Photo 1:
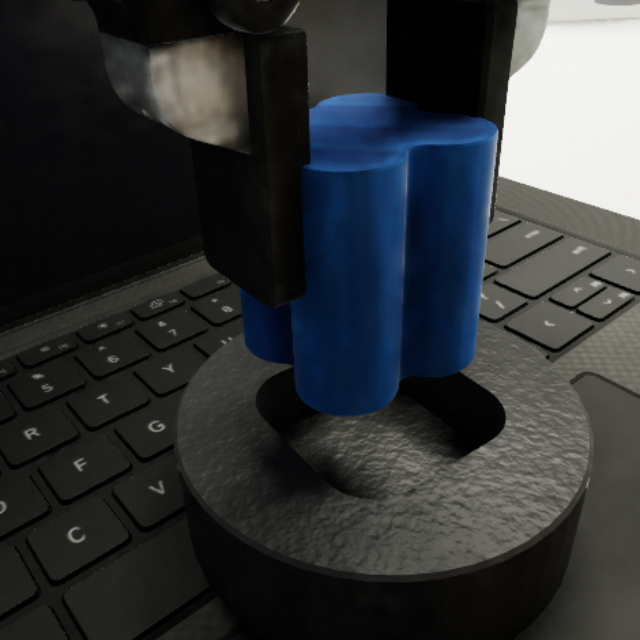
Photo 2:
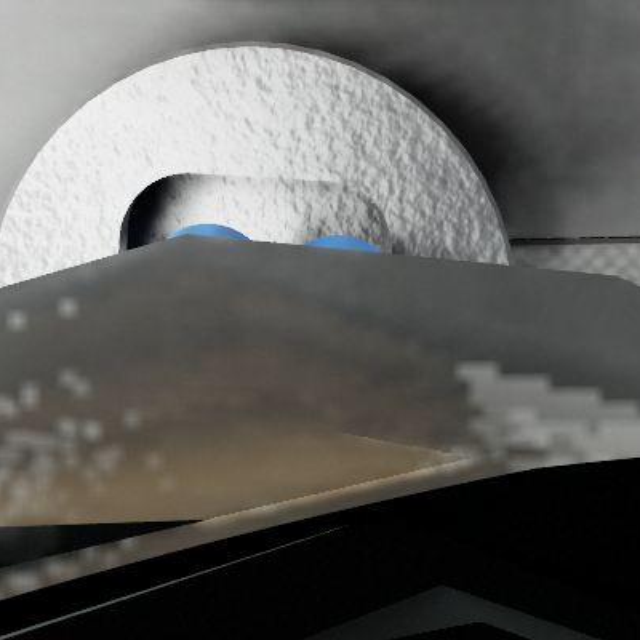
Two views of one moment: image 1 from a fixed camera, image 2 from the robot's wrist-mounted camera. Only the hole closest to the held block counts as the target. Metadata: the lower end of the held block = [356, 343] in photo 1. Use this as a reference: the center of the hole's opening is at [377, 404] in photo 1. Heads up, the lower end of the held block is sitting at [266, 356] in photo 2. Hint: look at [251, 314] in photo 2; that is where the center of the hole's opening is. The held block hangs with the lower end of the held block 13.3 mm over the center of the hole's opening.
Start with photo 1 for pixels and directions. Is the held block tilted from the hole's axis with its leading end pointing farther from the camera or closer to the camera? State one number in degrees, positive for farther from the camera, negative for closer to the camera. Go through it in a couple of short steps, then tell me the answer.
Leading end at [356, 343]
30 mm back along its center line: [356, 192]
If it were straight, that would be at [356, 193]
The difference has a component of 1.7 px farther from the camera
At about 2.34 px/mm, that's 1.7 / 2.34 = 0.7 mm
Its tail end leans asin(0.7 / 30) = 1° that way, so its leading end points closer to the camera
Answer: -1
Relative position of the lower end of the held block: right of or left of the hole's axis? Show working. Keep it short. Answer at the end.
Leading end at [356, 343], hole at [377, 404]
Gap along the axis ≈ 13.3 mm
Pushed straight in, it lands at [356, 399]
Its miss has a component of 20.5 px left
Scale that way ≈ 5.12 px/mm
Offset = 20.5 / 5.12 = 4.0 mm
Answer: Left
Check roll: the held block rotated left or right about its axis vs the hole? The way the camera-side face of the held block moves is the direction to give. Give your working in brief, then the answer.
Across its leading end, its midline runs from [275, 377] to [428, 314]
Matched to the hole, that would run from [276, 378] to [426, 313]
So it's rolled about 2° left
Answer: Left
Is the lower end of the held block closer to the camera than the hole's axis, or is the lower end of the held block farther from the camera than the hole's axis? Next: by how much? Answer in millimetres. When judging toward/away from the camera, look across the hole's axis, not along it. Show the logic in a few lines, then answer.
Leading end at [356, 343], hole at [377, 404]
Gap along the axis ≈ 13.3 mm
Pushed straight in, it lands at [356, 399]
Its miss has a component of 4.1 px farther from the camera
Scale that way ≈ 3.28 px/mm
Offset = 4.1 / 3.28 = 1.2 mm
Answer: Farther, 1.2 mm
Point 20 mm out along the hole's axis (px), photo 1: [378, 317]
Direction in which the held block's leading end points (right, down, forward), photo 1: [0.04, 0.86, 0.50]
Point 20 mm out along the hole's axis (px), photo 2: [252, 339]
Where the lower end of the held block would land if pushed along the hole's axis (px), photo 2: [265, 338]
